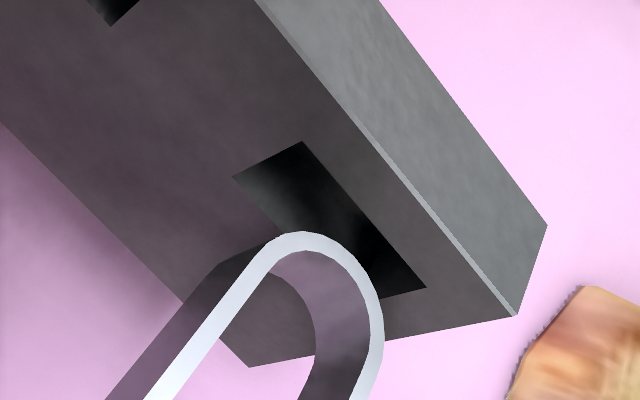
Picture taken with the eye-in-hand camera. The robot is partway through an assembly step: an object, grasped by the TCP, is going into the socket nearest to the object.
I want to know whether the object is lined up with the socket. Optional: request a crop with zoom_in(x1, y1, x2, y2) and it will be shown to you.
zoom_in(140, 30, 510, 400)
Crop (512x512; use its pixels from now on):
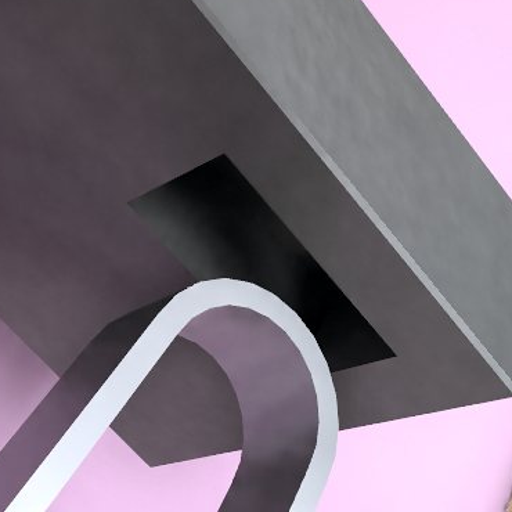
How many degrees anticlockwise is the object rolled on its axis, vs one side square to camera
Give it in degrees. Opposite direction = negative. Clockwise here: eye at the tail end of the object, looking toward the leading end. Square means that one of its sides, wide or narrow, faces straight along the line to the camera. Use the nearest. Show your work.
Across its leading end, its midline runs from (219, 285) to (297, 367)
Square to the camera, that would run from (208, 295) to (310, 358)
So it's rolled about 25° clockwise
So: -25
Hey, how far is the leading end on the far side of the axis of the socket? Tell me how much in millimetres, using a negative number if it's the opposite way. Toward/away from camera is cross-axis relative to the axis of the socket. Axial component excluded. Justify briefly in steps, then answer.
Leading end at (259, 327), socket at (260, 278)
Gap along the axis ≈ 2.5 mm
Pushed straight in, it lands at (270, 307)
Its miss has a component of 19.3 px further from the camera
Scale that way ≈ 6.93 px/mm
Offset = 19.3 / 6.93 = 2.8 mm
So: 2.8
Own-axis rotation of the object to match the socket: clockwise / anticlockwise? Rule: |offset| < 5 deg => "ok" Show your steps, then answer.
Across its leading end, its midline runs from (219, 285) to (297, 367)
Matched to the socket, that would run from (221, 284) to (295, 368)
So it's rolled about 2° anticlockwise
So: ok
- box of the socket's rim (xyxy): [126, 153, 397, 382]
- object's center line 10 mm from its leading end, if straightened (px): (208, 412)
